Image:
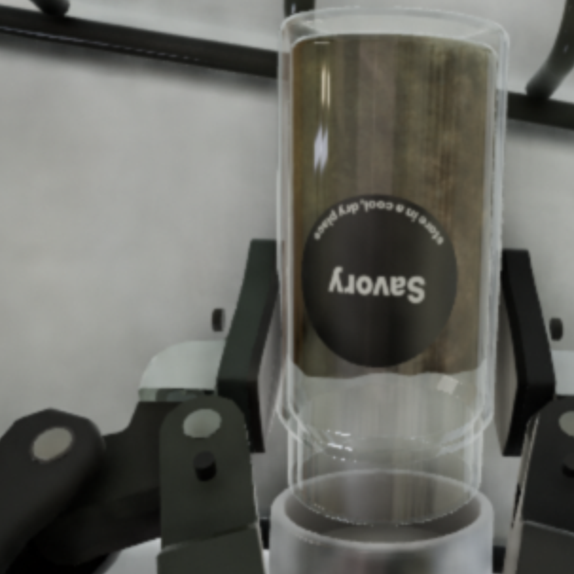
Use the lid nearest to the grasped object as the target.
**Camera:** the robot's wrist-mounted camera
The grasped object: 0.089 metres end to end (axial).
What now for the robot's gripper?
Tilt the grasped object's rear end 9° away from the camera, pivoting on its leading end. Then push it straight in.
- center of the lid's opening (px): (383, 501)
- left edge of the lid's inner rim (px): (285, 500)
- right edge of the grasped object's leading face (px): (480, 474)
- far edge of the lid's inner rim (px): (384, 471)
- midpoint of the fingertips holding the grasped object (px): (388, 269)
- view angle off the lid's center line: 71°
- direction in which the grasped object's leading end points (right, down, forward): [-0.03, 0.99, 0.12]
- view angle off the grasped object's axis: 64°
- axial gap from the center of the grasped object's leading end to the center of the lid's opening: 0.55 cm
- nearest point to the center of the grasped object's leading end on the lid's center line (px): (384, 474)
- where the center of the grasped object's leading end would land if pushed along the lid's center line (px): (384, 502)
